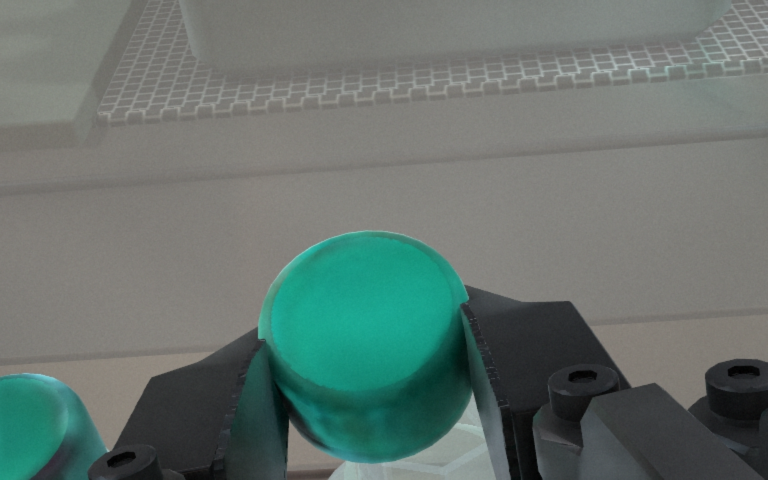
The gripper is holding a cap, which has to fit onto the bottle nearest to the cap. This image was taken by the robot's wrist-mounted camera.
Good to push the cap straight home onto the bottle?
Not yet. Swing the cap's upper end 3° right and 12° to the far side, pivoting on its lower end. Shift the cap 7 mm right. Then push it straight on.
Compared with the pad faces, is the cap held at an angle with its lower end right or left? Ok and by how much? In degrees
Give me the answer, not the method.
0°
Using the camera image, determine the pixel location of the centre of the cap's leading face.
(377, 371)
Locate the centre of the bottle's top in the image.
(428, 409)
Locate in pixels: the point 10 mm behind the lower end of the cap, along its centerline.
(368, 337)
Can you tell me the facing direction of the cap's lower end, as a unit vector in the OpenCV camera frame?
[0.12, 0.61, 0.78]
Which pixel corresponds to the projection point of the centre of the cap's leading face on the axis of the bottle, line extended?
(425, 368)
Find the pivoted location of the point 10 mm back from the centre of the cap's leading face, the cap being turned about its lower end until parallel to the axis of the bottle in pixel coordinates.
(370, 326)
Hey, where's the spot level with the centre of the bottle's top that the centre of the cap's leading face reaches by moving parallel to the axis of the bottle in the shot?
(383, 412)
